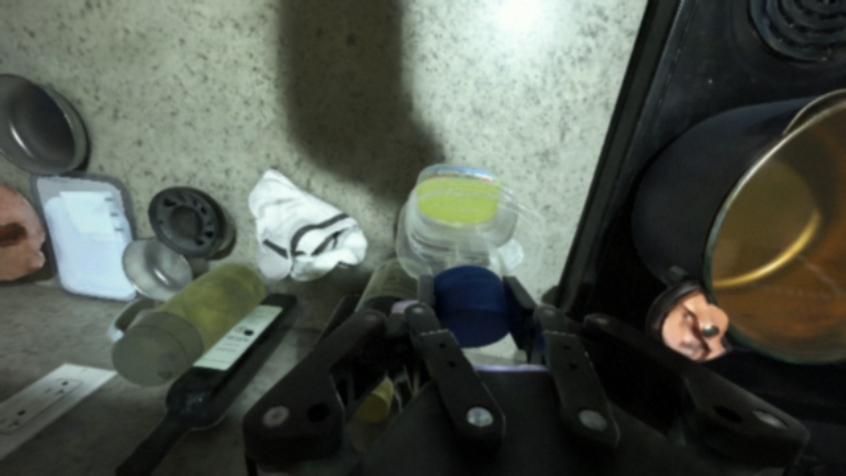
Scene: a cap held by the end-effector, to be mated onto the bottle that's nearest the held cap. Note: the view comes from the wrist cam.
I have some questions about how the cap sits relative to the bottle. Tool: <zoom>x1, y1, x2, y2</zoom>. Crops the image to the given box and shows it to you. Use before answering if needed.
<zoom>390, 210, 560, 380</zoom>
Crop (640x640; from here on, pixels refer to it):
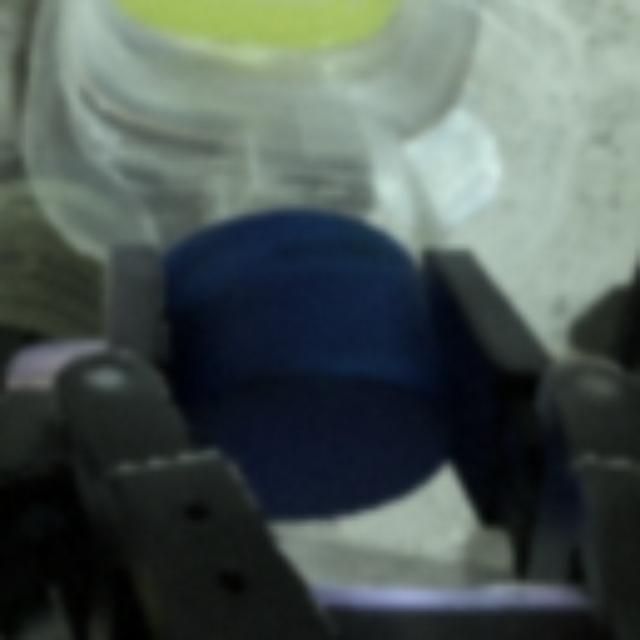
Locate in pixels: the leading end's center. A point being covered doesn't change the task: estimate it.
(278, 294)
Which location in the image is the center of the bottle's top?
(330, 260)
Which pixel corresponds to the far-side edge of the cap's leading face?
(295, 367)
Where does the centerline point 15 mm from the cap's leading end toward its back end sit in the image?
(289, 383)
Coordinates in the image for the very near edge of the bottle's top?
(313, 154)
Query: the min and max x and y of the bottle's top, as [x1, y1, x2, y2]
[217, 154, 446, 359]
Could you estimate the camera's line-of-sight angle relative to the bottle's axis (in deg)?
28°
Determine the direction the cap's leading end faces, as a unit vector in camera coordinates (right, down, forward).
[-0.01, -0.71, 0.70]
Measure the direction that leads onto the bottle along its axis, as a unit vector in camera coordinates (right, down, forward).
[0.07, -0.33, 0.94]
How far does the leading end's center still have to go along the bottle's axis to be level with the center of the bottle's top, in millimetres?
10.3 mm
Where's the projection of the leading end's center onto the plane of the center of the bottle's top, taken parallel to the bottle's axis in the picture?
(275, 262)
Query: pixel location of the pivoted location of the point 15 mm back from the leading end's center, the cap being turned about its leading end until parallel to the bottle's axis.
(285, 347)
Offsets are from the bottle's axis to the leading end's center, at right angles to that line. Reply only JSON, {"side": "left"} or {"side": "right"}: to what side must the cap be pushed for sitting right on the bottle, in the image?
{"side": "right"}
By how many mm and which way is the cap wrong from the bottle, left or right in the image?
8.7 mm left
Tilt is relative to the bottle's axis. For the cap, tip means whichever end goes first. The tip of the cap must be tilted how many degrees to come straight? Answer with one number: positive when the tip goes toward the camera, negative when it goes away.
-26°
